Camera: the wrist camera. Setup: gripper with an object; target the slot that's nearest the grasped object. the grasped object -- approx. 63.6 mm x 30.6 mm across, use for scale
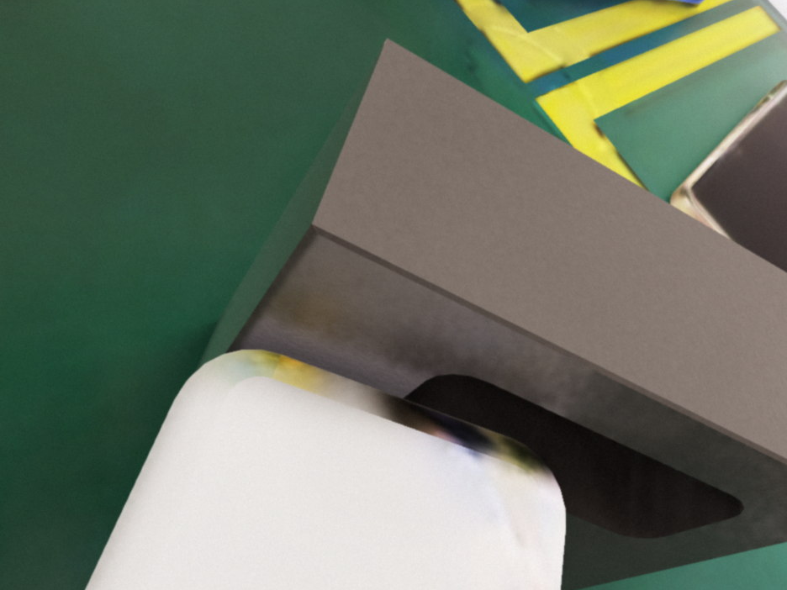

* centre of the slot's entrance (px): [558, 467]
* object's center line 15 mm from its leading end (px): [356, 502]
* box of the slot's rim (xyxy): [364, 363, 762, 543]
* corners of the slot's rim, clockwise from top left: [364, 427], [448, 363], [762, 509], [639, 543]
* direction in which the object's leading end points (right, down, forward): [0.20, -0.77, 0.61]
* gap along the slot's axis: 2.6 mm
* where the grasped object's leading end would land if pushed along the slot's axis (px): [382, 405]
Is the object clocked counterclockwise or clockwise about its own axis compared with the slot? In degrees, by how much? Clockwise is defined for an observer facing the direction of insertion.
8 degrees counterclockwise
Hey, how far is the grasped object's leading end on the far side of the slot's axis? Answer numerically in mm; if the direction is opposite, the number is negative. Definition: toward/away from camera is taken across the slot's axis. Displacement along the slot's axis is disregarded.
-10.4
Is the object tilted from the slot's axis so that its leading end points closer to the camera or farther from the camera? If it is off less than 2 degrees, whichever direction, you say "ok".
ok
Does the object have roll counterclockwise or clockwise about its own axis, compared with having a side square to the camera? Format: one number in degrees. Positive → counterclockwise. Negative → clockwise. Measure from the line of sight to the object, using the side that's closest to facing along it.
-11
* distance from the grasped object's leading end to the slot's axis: 34.2 mm
